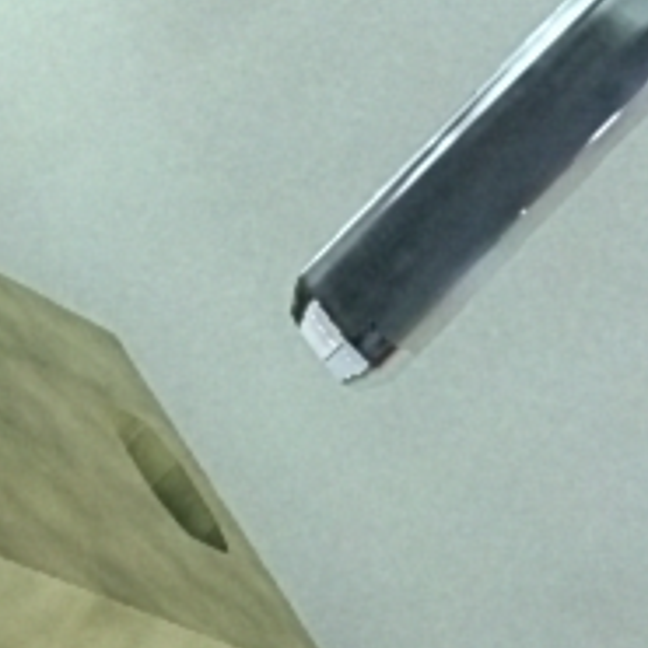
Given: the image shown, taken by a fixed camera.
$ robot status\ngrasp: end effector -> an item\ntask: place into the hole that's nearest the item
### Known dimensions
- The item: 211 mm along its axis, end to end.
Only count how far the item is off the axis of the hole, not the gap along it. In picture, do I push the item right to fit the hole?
No
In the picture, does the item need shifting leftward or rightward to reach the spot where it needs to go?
It needs shifting leftward.
